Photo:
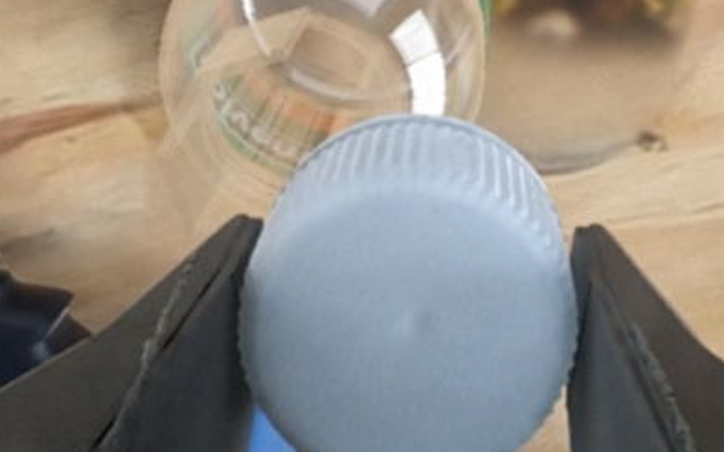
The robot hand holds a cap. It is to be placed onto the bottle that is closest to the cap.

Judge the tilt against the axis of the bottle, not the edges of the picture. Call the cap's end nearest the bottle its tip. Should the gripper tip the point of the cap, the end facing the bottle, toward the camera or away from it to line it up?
Toward the camera

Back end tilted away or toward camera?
toward

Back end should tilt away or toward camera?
away

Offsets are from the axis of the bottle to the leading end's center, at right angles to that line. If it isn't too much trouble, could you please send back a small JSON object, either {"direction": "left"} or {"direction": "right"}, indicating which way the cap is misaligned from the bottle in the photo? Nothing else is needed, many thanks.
{"direction": "right"}

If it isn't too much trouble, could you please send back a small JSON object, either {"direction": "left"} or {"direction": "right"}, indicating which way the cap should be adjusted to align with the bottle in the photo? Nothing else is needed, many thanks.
{"direction": "left"}

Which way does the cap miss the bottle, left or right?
right

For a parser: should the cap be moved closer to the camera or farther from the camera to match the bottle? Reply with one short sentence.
It should be moved closer to the camera.

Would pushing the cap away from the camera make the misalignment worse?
Yes
